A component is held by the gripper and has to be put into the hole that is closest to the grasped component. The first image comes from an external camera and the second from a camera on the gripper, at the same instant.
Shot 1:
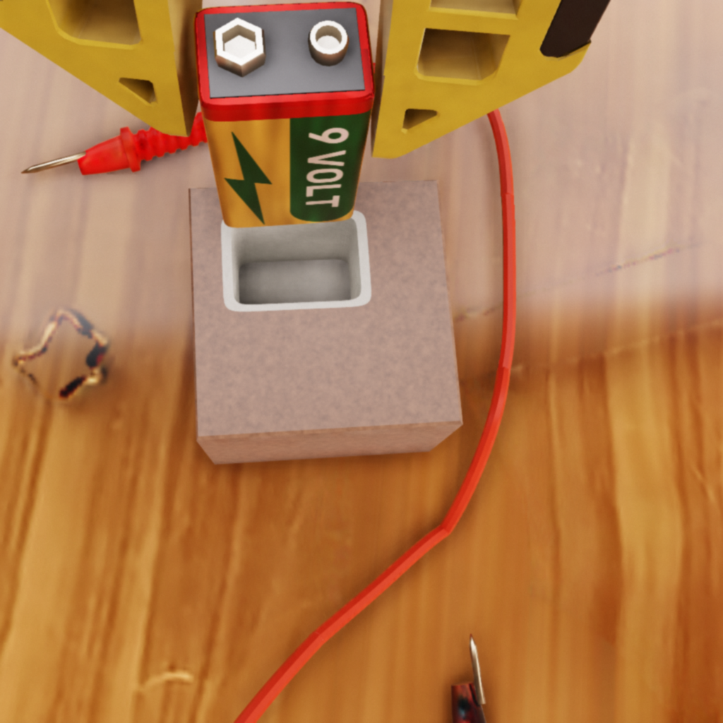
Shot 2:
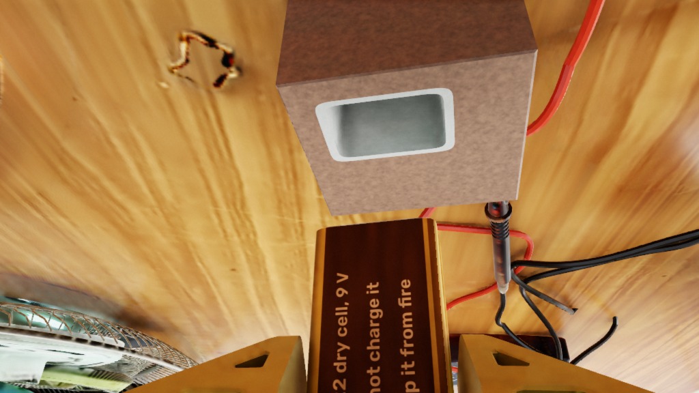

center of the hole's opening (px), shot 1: (296, 259)
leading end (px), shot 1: (286, 186)
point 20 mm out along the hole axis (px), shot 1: (296, 226)
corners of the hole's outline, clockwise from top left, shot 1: (230, 220), (356, 215), (362, 299), (233, 305)
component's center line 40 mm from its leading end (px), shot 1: (284, 72)
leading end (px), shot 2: (380, 238)
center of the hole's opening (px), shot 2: (387, 128)
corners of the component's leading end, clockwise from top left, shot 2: (313, 225), (435, 213), (441, 250), (333, 260)
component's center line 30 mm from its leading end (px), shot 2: (382, 387)
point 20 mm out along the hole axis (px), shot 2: (389, 193)
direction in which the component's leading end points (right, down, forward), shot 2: [0.02, -0.83, 0.55]
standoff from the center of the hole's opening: 33 mm
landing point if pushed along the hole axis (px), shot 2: (378, 121)
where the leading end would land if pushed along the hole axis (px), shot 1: (286, 248)
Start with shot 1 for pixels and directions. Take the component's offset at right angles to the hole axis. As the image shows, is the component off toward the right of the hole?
No
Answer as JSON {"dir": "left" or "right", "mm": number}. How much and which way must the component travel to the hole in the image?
{"dir": "right", "mm": 2}
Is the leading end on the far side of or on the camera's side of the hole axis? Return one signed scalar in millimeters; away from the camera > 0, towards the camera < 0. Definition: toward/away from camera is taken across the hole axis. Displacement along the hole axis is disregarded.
3
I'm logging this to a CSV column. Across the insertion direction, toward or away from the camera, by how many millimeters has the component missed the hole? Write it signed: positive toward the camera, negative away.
-3
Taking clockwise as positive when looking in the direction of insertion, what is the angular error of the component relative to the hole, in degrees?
-2°
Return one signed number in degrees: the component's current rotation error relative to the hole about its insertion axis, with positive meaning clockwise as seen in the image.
-2
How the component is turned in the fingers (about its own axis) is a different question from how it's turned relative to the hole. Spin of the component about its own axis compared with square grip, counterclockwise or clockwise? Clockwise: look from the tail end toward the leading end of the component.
counterclockwise
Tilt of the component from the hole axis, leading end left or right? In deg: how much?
0°
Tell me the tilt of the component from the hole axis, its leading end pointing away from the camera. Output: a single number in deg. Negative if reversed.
1
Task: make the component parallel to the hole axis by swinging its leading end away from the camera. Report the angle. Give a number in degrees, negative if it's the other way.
-1
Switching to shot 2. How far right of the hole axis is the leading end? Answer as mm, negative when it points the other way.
-2
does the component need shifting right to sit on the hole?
yes
